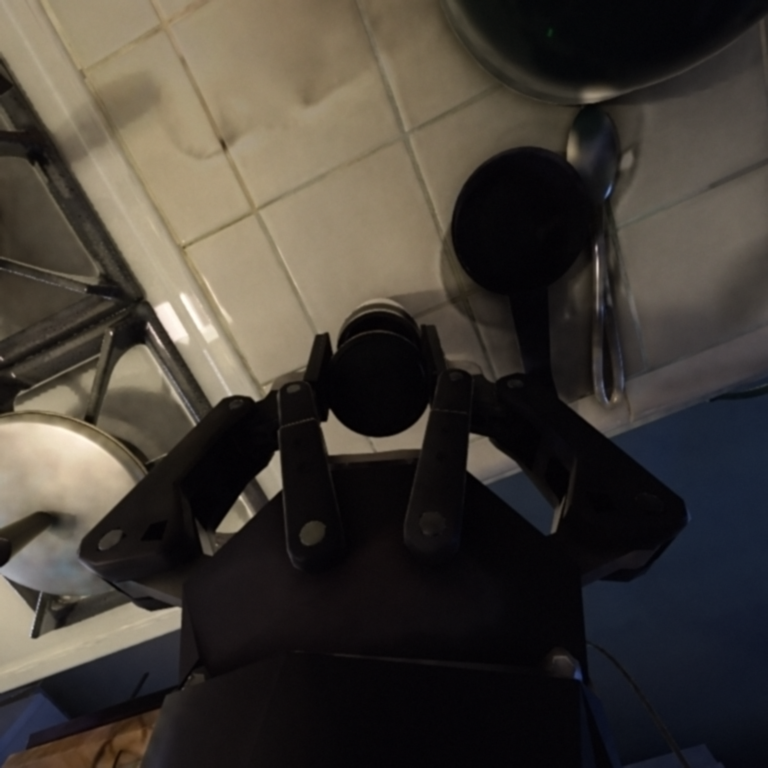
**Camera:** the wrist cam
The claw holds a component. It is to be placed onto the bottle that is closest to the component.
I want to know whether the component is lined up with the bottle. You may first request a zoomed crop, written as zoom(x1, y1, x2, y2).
zoom(250, 230, 500, 480)
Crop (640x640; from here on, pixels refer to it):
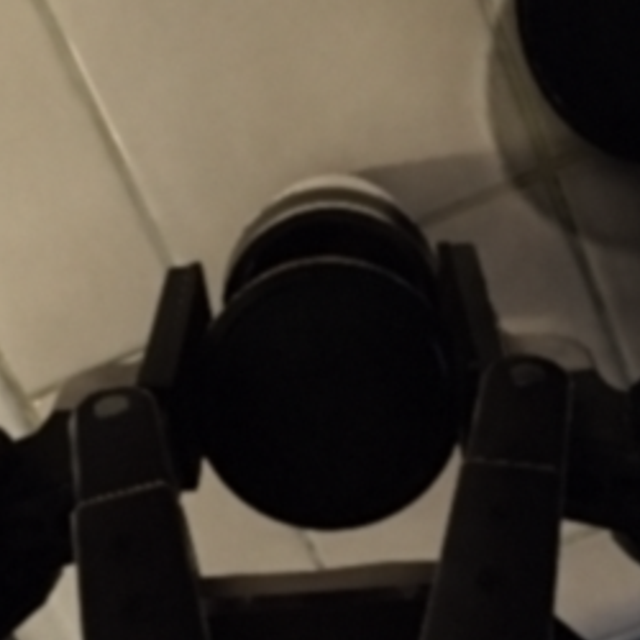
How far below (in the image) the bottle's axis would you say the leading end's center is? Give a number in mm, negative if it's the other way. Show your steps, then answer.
Leading end at [329, 385], bottle at [331, 319]
Gap along the axis ≈ 6.5 mm
Pushed straight on, it lands at [330, 376]
Its miss has a component of 56.5 px toward the bottom of the picture
Scale that way ≈ 5.43 px/mm
Offset = 56.5 / 5.43 = 10.4 mm
Answer: 10.4
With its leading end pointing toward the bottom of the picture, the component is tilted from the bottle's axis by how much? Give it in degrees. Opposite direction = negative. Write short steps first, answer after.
Leading end at [329, 385]
10 mm back along its center line: [328, 397]
If it were straight, that would be at [329, 401]
The difference has a component of 3.9 px toward the top of the picture
At about 5.88 px/mm, that's 3.9 / 5.88 = 0.7 mm
Its back end leans asin(0.7 / 10) = 4° that way, so its leading end points toward the bottom of the picture
Answer: 4
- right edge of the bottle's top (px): [443, 319]
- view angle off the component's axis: 11°
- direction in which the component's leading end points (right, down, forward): [0.01, -0.21, 0.98]
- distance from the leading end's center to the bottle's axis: 10.4 mm
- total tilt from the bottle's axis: 4°
